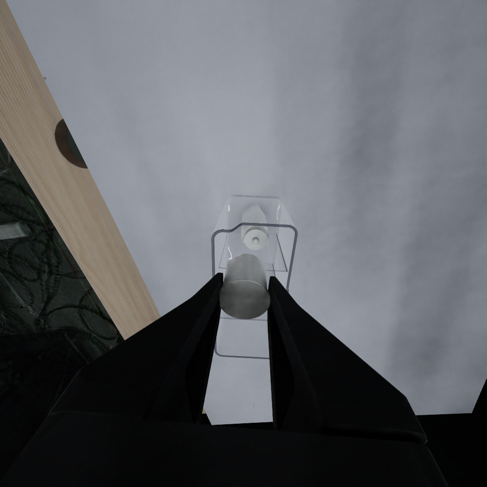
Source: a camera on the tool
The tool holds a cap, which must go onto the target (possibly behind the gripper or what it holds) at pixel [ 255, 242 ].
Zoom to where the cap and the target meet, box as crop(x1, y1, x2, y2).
crop(180, 220, 300, 340)
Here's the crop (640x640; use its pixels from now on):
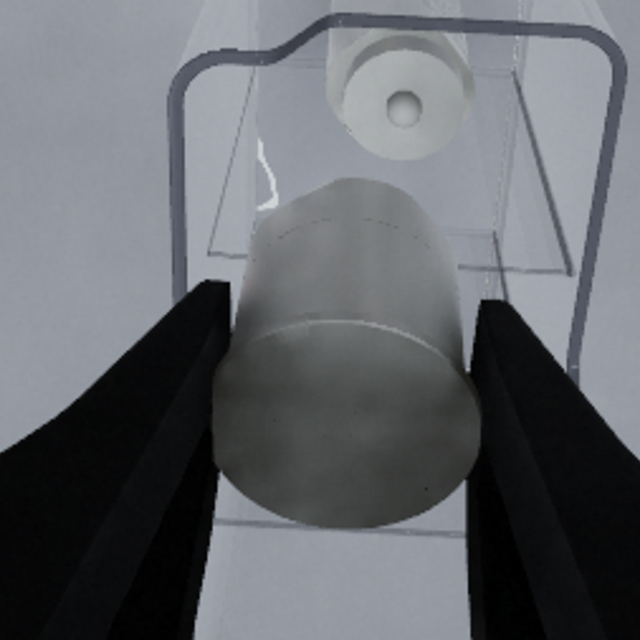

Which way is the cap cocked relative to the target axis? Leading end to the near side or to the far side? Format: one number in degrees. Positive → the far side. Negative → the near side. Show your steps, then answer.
If it were straight, the cap would be seen about 34° from end-on
It's seen about 37° from end-on
Its rear end leans 37 - 34 = 3° to the far side, so its leading end points to the near side
Answer: -3

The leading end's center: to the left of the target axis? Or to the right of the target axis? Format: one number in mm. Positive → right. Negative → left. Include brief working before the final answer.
Leading end at (352, 267), target at (404, 117)
Gap along the axis ≈ 46.2 mm
Pushed straight on, it lands at (358, 97)
Its miss has a component of 45.1 px left
Scale that way ≈ 6.55 px/mm
Offset = 45.1 / 6.55 = 6.9 mm
Answer: -6.9

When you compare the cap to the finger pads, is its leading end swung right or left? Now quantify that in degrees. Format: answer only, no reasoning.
0°

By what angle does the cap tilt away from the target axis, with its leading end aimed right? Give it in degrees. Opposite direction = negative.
+1

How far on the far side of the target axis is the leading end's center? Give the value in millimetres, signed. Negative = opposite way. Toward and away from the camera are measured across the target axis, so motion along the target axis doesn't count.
-3.4

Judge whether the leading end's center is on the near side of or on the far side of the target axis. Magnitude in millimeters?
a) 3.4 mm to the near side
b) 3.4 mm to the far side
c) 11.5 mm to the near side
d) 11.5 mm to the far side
a
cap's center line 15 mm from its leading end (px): (346, 353)
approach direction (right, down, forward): [0.03, -0.44, 0.90]
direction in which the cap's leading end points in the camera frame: [0.05, -0.49, 0.87]
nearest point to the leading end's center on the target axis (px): (412, 291)
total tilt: 3°
